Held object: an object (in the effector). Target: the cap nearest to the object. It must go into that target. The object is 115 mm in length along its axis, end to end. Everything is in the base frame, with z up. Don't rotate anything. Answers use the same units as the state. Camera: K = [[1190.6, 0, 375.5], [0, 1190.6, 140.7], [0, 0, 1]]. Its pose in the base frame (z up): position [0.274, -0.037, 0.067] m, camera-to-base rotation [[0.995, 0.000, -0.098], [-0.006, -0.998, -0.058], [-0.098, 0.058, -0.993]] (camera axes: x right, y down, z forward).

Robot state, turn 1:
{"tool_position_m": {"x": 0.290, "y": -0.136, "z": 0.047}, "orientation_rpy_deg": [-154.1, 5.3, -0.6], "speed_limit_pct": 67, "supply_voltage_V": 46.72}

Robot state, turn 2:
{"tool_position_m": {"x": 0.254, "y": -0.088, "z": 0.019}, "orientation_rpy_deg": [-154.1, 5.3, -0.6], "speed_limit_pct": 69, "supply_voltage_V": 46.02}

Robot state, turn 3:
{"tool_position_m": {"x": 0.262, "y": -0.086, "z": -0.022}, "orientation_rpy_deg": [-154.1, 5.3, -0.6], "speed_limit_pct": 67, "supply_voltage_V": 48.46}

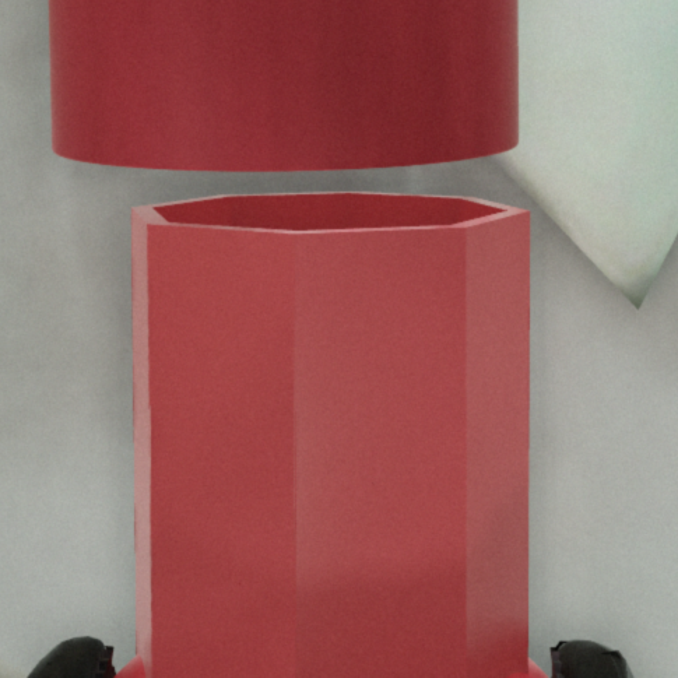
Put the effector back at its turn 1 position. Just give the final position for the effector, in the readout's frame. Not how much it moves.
{"x": 0.290, "y": -0.136, "z": 0.047}

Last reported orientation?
[-154.1, 5.3, -0.6]
